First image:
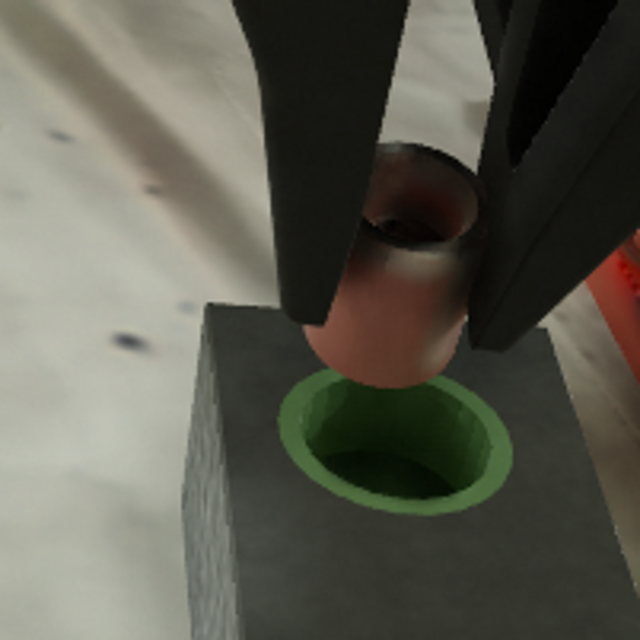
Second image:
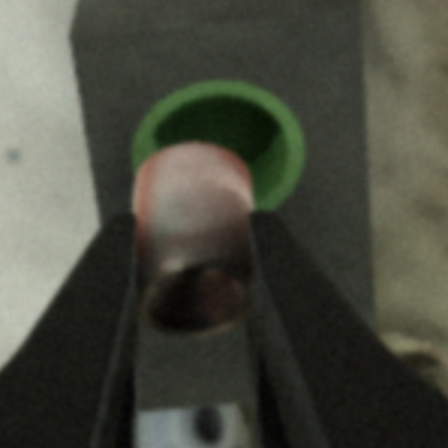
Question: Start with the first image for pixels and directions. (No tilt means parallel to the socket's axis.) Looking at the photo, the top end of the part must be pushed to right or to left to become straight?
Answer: left
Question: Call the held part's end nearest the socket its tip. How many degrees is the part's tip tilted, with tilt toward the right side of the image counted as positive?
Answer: -2.6°
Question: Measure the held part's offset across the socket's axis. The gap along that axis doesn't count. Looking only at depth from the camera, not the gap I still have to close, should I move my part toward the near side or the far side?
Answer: Toward the near side.
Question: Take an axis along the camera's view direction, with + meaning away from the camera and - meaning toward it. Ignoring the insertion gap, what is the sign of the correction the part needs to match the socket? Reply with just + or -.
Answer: -
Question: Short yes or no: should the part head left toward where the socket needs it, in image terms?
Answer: No
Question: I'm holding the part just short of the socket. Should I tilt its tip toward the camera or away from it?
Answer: Toward the camera.
